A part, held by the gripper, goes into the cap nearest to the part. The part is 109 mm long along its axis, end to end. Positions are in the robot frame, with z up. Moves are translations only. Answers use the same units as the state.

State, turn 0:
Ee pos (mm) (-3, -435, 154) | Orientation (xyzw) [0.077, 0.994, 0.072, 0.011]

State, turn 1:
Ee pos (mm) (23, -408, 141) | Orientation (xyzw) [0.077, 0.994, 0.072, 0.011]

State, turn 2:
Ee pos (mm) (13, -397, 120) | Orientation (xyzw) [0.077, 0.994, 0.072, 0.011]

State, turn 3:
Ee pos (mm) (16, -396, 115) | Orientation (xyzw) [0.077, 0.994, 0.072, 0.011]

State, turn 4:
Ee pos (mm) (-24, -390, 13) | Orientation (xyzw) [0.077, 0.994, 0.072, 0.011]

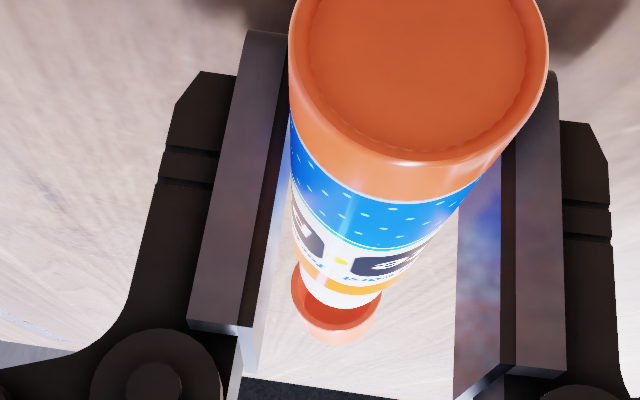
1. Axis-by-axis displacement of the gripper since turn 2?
(-37, 7, -107)
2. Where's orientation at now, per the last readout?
[0.077, 0.994, 0.072, 0.011]
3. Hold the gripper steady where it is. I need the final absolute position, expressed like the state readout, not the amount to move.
(-24, -390, 13)
